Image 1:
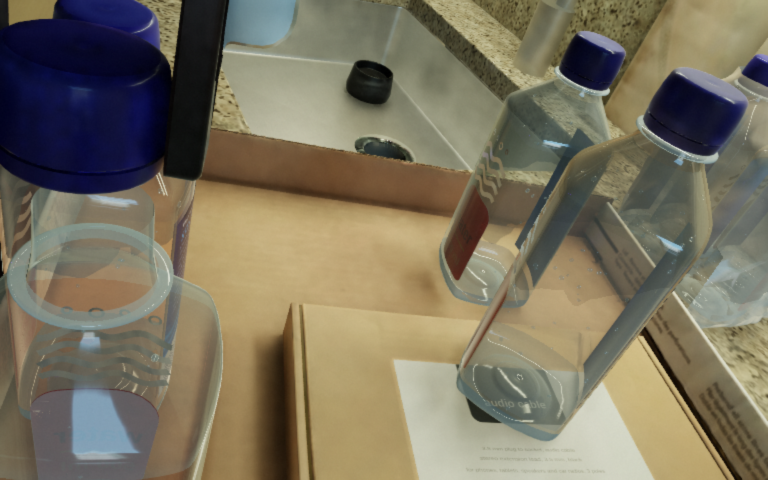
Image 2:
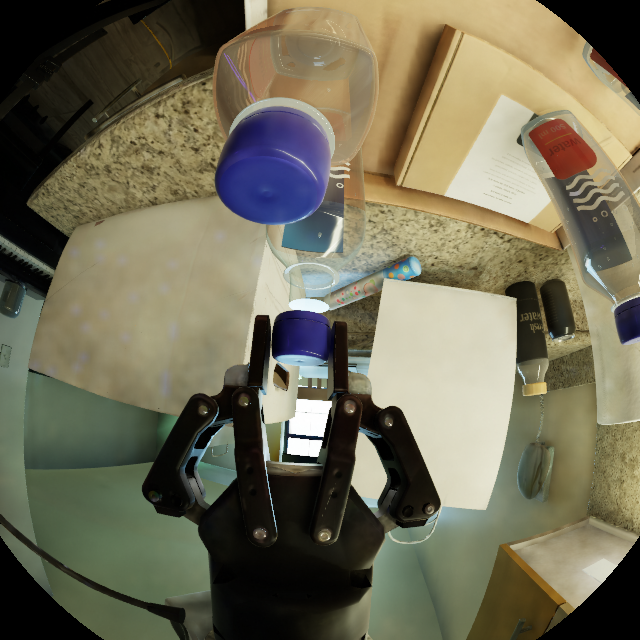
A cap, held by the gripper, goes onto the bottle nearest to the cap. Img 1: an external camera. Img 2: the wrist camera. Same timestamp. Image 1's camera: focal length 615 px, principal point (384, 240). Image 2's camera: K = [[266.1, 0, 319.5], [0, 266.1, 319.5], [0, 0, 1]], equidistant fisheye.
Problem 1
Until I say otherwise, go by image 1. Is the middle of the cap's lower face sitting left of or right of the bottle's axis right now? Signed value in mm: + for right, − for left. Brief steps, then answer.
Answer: Leading end at (83, 154), bottle at (95, 205)
Gap along the axis ≈ 9.7 mm
Pushed straight on, it lands at (83, 193)
Its miss has a component of 11.6 px left
Scale that way ≈ 5.41 px/mm
Offset = 11.6 / 5.41 = 2.1 mm
So: -2.1

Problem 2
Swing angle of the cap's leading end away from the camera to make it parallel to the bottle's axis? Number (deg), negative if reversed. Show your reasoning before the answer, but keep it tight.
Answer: If it were straight, the cap would be seen about 56° from end-on
It's seen about 60° from end-on
Its rear end leans 60 - 56 = 4° away from the camera, so its leading end points toward the camera
So: 4

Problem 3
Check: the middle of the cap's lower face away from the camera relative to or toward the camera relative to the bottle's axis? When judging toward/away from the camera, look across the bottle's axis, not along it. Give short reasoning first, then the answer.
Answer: Image 1: leading end at (83, 154), bottle at (95, 205)
Image 2: leading end at (302, 320), bottle at (308, 306)
Let g be the gap along the axis, d the offset away from image 1's camera, and s the offset to the right in image 1
s ≈ -2.2 mm
In image 1 it looks 9.9 mm out along the axis: 0.79 g + 0.61 d + 0.01 s = 9.9
In image 2 it looks 7.9 mm out along the axis: 0.93 g - 0.35 d - 0.06 s = 7.9
Solving: g = 9.7 mm, d = 3.7 mm
So: Away

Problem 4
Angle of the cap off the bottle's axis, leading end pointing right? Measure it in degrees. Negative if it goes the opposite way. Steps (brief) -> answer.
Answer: Leading end at (83, 154)
20 mm back along its center line: (85, 57)
If it were straight, that would be at (83, 60)
The difference has a component of 2.1 px right
At about 6.26 px/mm, that's 2.1 / 6.26 = 0.3 mm
Its rear end leans asin(0.3 / 20) = 1° that way, so its leading end points left
So: -1
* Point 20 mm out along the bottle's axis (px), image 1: (96, 119)
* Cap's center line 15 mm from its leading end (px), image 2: (300, 347)
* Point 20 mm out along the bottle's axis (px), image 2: (306, 341)
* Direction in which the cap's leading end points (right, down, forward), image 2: [0.05, -0.93, 0.37]
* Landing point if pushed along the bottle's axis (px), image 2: (304, 304)

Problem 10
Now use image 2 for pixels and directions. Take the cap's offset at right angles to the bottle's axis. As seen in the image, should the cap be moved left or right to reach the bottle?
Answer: Right

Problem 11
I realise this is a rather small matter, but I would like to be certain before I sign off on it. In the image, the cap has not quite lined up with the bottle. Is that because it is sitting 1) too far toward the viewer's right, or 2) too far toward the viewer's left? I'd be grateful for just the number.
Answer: 2
